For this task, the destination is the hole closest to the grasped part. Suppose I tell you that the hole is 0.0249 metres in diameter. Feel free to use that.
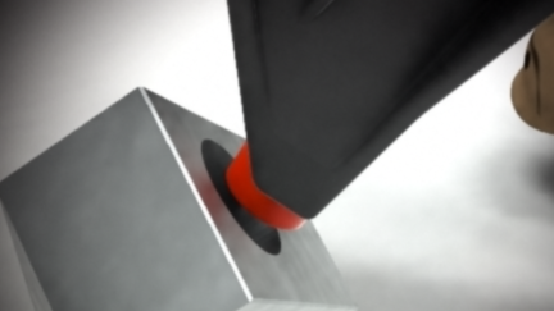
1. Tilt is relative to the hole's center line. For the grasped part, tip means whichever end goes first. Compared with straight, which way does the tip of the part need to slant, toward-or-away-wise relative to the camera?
Toward the camera

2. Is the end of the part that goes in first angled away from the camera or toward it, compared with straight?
away

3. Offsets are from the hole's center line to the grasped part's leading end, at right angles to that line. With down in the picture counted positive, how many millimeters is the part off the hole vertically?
2.3 mm

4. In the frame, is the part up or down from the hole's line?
It's down from the line in the frame.

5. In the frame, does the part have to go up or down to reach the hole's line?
It has to go up in the frame.

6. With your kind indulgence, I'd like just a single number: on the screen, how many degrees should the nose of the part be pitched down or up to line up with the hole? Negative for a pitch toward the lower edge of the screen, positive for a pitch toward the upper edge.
+18°

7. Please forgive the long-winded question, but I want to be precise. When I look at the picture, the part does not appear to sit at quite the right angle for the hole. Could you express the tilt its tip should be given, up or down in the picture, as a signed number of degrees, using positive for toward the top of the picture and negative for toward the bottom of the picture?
+18°

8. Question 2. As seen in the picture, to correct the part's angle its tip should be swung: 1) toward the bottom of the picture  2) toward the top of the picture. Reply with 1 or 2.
2
